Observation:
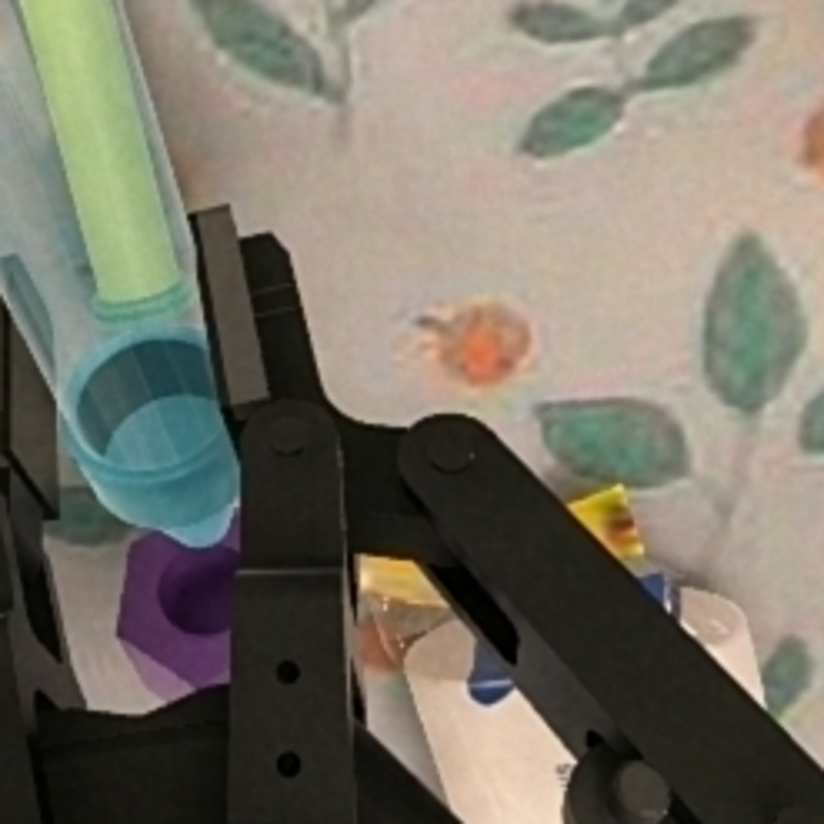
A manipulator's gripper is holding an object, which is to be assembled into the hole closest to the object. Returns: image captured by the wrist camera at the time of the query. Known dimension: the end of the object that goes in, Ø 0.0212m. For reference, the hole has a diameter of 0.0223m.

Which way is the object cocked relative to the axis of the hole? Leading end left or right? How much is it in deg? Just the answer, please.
right, 1°
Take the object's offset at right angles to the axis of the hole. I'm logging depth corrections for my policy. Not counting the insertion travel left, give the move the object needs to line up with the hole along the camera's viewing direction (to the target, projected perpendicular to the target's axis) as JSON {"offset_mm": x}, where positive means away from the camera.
{"offset_mm": 4.3}
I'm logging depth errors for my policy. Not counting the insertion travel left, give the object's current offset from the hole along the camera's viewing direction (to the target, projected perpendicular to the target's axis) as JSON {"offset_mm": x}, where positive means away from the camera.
{"offset_mm": -4.3}
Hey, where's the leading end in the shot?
[202, 523]
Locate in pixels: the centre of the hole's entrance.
[206, 588]
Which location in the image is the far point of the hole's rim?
[190, 547]
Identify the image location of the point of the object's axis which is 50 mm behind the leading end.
[140, 370]
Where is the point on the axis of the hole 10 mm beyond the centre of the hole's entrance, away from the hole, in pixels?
[197, 566]
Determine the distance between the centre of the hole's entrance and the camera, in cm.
24.3 cm
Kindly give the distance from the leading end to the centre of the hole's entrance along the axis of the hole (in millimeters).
32.0 mm
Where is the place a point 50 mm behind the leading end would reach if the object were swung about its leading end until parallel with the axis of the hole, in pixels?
[144, 368]
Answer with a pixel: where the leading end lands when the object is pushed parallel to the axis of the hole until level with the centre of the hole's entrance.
[230, 598]
